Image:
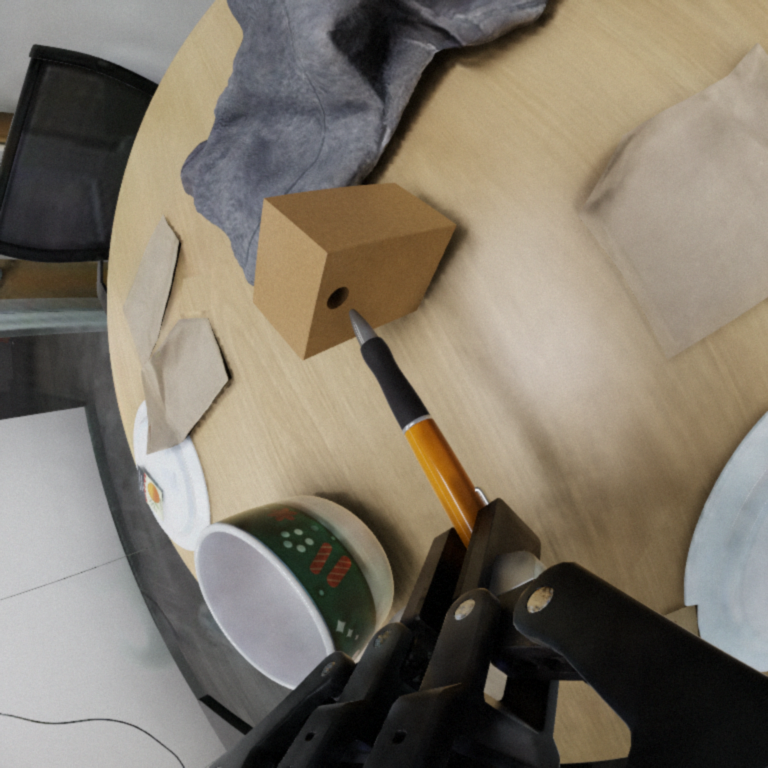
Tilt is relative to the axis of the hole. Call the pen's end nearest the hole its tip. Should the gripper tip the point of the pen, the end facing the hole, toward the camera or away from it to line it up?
Toward the camera
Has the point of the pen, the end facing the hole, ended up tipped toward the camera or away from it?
Away from it
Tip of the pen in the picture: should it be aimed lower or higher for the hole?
lower
